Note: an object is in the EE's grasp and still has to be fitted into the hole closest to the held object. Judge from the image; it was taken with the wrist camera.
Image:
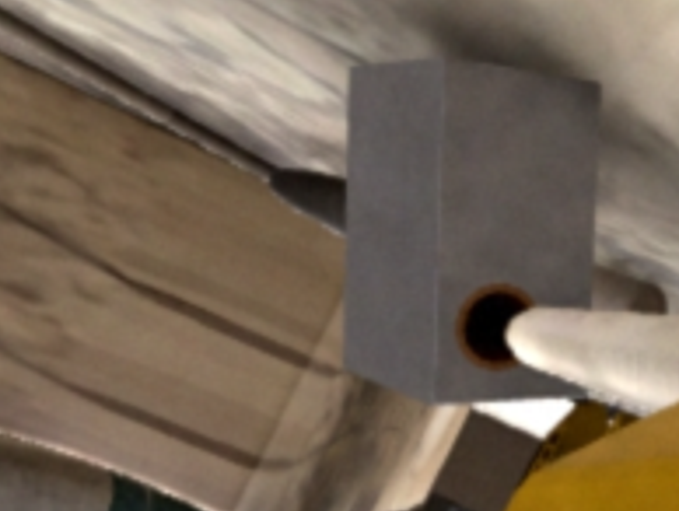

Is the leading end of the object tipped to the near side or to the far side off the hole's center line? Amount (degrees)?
near side, 1°

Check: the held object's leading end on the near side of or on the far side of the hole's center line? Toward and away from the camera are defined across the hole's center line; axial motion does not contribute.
near side

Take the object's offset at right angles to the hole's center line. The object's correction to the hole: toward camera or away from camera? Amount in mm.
Away from camera, 4 mm.
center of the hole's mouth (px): (499, 327)
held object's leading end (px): (523, 333)
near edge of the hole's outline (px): (464, 318)
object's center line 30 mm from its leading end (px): (628, 357)
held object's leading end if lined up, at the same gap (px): (547, 340)
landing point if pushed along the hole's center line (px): (476, 320)
